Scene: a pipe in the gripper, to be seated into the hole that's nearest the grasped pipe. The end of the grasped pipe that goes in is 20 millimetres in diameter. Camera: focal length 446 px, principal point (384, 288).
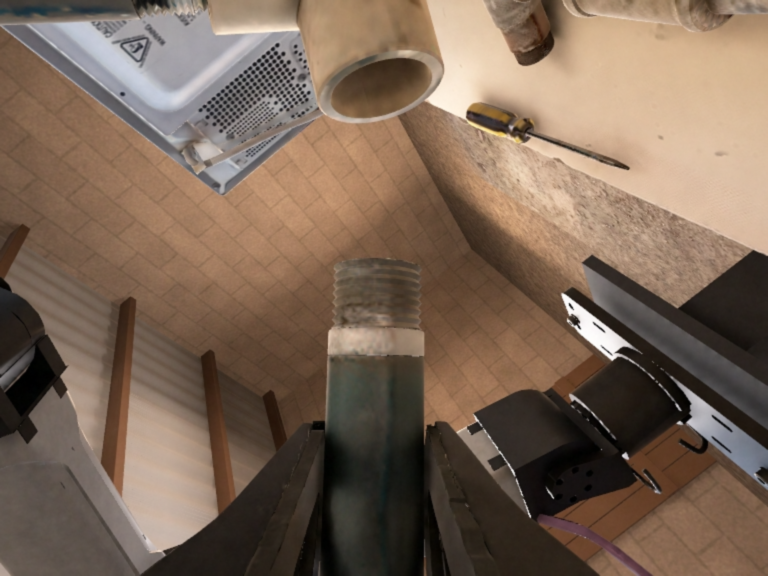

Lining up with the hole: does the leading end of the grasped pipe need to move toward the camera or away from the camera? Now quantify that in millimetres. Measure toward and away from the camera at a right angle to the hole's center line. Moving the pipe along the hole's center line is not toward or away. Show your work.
Leading end at (377, 267), hole at (381, 91)
Gap along the axis ≈ 34.6 mm
Pushed straight in, it lands at (342, 125)
Its miss has a component of 22.5 px away from the camera
Scale that way ≈ 2.17 px/mm
Offset = 22.5 / 2.17 = 10.4 mm
Final answer: 10.4 mm toward

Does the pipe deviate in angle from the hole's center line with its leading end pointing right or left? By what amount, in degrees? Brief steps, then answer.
Leading end at (377, 267)
50 mm back along its center line: (373, 501)
If it were straight, that would be at (432, 487)
The difference has a component of 57.9 px left
At about 4.65 px/mm, that's 57.9 / 4.65 = 12.5 mm
Its tail end leans asin(12.5 / 50) = 14° that way, so its leading end points right
Final answer: 14 deg right

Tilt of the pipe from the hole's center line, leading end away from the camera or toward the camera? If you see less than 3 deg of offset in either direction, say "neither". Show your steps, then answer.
If it were straight, the pipe would be seen about 83° from end-on
It's seen about 78° from end-on
Its tail end leans 83 - 78 = 5° toward the camera, so its leading end points away from the camera
Final answer: away

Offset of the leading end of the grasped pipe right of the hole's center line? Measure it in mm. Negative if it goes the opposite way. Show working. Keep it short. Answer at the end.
Leading end at (377, 267), hole at (381, 91)
Gap along the axis ≈ 34.6 mm
Pushed straight in, it lands at (342, 125)
Its miss has a component of 46.1 px left
Scale that way ≈ 4.5 px/mm
Offset = 46.1 / 4.5 = 10.2 mm
Final answer: -10.2
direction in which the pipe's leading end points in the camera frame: [0.02, -0.99, 0.17]
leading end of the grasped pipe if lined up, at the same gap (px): (422, 249)
